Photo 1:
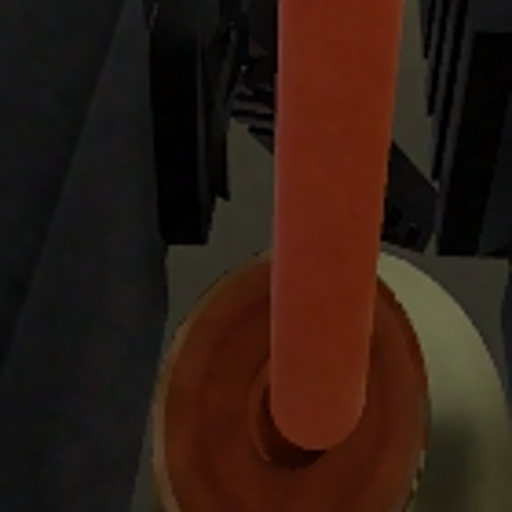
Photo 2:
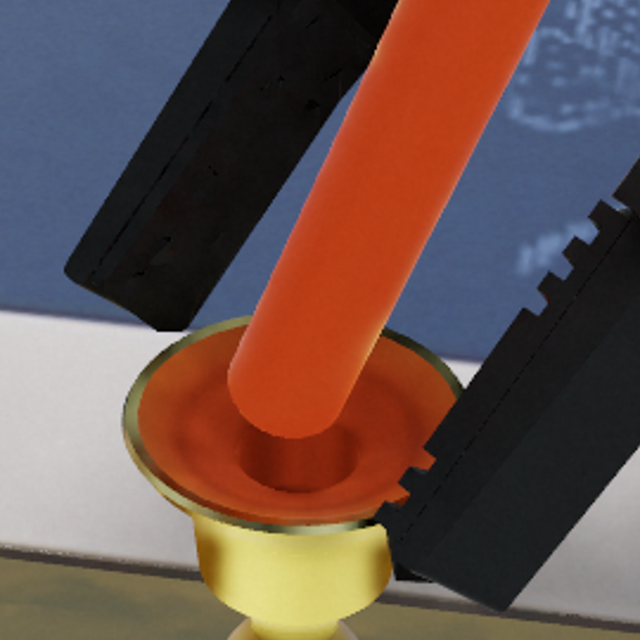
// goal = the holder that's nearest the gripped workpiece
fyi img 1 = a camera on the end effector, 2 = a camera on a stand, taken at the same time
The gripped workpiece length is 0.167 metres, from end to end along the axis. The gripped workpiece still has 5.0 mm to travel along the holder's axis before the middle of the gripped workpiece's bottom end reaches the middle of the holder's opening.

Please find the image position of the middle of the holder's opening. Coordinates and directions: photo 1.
(290, 401)
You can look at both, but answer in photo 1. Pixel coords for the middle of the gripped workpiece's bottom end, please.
(317, 397)
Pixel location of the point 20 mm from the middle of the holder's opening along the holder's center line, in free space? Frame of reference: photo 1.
(269, 375)
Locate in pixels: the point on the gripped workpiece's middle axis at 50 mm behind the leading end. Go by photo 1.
(335, 100)
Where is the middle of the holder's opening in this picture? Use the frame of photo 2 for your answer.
(298, 413)
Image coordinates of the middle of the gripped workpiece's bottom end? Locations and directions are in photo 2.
(281, 394)
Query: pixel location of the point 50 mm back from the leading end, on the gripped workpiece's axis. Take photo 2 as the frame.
(450, 47)
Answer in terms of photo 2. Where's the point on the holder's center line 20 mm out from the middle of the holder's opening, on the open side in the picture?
(301, 249)
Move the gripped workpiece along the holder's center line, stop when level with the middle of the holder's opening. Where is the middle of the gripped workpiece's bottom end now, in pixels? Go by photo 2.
(281, 435)
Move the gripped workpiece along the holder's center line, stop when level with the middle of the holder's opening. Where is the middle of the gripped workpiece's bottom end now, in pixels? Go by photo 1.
(320, 403)
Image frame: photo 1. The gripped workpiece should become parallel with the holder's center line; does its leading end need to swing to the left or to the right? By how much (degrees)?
Right, 5.9 degrees
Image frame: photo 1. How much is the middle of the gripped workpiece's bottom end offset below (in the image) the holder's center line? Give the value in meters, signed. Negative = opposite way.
+0.0002
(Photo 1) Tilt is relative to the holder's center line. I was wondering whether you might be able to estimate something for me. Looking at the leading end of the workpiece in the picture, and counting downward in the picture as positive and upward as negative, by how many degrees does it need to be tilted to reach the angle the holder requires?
-20.2°
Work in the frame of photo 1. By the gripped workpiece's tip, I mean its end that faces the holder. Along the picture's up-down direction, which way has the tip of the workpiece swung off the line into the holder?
Downward
